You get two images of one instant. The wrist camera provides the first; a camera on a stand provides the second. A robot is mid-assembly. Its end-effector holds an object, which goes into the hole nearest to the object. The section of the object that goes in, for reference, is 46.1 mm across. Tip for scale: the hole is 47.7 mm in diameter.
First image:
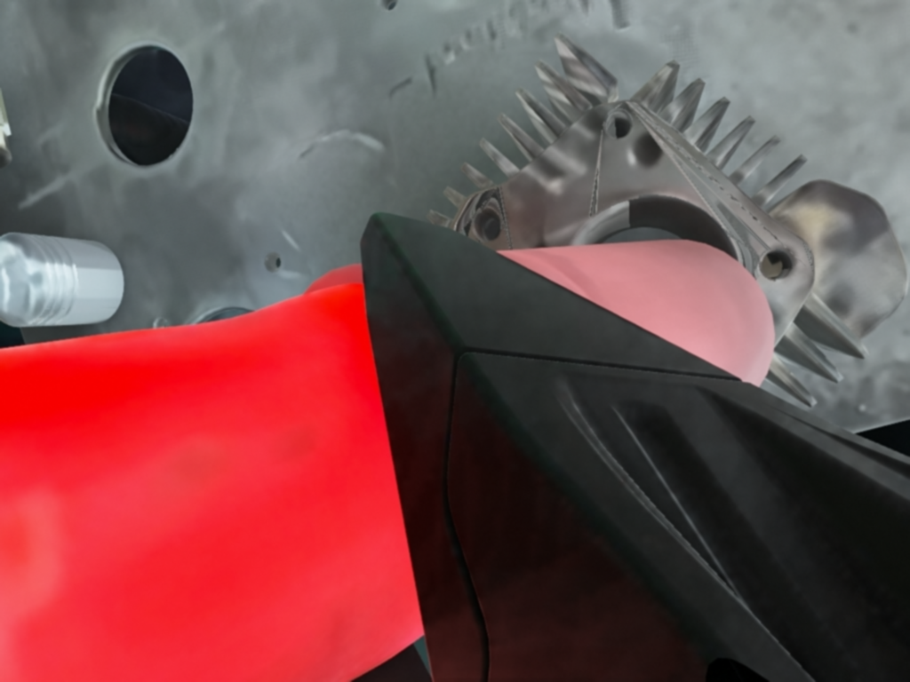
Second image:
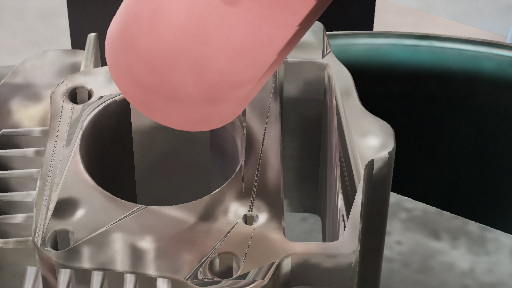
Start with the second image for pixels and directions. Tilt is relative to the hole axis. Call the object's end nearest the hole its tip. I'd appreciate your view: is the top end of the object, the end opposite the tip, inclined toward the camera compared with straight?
Yes
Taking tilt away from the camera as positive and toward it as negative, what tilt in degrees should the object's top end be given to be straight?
+16°
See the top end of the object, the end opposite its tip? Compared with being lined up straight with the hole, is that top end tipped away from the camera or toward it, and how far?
Toward the camera, 16 degrees.
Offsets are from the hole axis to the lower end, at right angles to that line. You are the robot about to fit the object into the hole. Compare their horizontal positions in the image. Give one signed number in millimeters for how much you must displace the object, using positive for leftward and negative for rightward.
+6.4 mm
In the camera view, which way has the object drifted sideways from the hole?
To the right
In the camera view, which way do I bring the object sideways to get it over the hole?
To the left
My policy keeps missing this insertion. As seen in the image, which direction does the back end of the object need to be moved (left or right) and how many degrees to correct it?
Left, 21 degrees
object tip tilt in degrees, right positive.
-21
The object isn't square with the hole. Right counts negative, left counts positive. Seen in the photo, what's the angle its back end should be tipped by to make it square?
21°
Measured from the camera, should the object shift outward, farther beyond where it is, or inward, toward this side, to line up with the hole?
Inward
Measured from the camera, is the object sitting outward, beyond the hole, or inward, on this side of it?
Outward
